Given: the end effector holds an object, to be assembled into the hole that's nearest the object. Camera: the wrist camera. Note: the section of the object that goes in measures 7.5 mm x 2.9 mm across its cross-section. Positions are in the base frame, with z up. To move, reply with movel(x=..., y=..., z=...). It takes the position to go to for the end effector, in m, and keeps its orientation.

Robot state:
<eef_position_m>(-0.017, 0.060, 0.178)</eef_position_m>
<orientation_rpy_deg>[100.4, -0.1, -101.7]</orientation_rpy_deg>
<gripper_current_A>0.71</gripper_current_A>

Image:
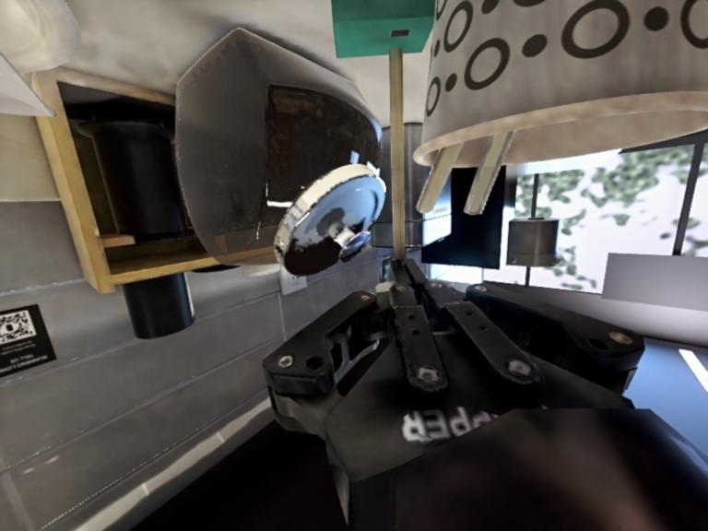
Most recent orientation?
[100.4, -0.1, -101.7]
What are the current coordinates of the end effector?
(-0.017, 0.060, 0.178)
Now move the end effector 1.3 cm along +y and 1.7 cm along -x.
movel(x=-0.034, y=0.073, z=0.178)
